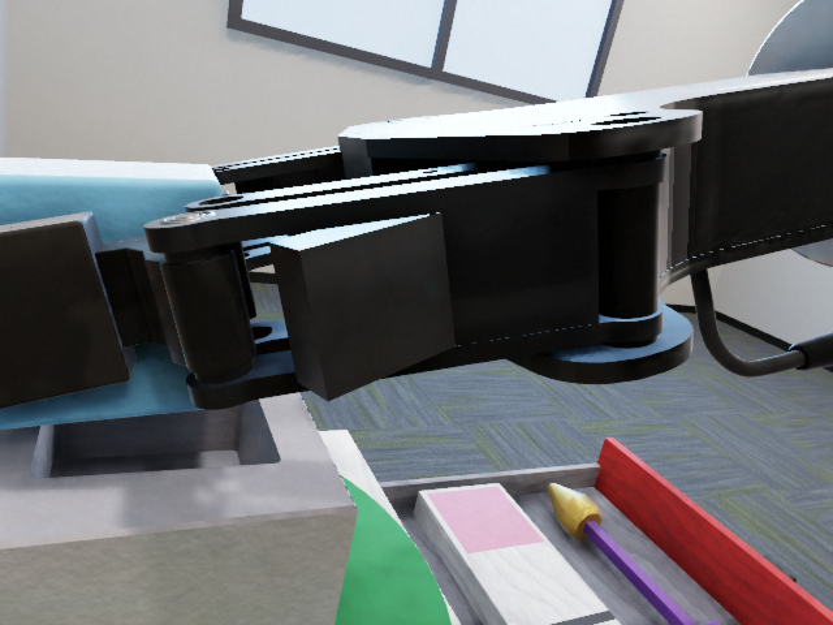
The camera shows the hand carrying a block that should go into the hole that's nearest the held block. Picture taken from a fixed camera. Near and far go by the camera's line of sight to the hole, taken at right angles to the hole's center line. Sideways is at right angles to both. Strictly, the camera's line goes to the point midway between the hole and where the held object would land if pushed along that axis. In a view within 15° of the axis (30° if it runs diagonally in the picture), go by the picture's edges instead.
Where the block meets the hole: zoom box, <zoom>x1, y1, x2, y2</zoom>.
<zoom>0, 130, 440, 570</zoom>
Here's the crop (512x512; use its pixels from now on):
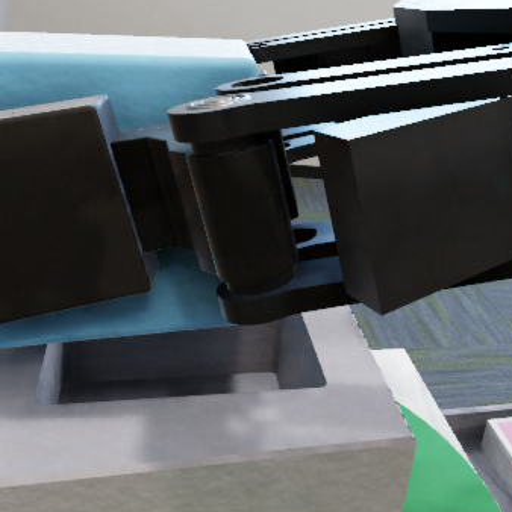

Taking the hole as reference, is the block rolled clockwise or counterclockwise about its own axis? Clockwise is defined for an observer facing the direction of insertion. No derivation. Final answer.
clockwise

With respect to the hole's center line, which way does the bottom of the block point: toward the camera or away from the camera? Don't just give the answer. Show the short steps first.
Bottom at [135, 286]
20 mm back along its center line: [121, 129]
If it were straight, that would be at [144, 133]
The difference has a component of 3.9 px away from the camera
At about 2.34 px/mm, that's 3.9 / 2.34 = 1.7 mm
Its tail end leans asin(1.7 / 20) = 5° that way, so its bottom points toward the camera
=> toward

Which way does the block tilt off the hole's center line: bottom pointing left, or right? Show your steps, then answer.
Bottom at [135, 286]
20 mm back along its center line: [121, 129]
If it were straight, that would be at [144, 133]
The difference has a component of 24.4 px left
At about 9.56 px/mm, that's 24.4 / 9.56 = 2.6 mm
Its tail end leans asin(2.6 / 20) = 7° that way, so its bottom points right
=> right

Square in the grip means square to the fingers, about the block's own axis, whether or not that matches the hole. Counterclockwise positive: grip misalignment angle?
+2°

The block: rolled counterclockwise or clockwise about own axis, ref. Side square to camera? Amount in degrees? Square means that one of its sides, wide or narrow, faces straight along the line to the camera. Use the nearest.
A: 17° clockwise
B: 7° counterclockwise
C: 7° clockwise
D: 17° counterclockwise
C

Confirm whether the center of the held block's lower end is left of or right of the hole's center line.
left

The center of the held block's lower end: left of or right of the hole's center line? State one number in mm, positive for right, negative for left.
-6.4

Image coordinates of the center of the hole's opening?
[187, 327]

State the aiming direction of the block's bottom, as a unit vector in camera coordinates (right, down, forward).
[-0.06, 0.96, 0.29]

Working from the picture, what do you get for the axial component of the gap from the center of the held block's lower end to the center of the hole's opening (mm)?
5.7 mm

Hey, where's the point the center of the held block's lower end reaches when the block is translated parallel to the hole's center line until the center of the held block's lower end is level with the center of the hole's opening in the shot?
[133, 326]
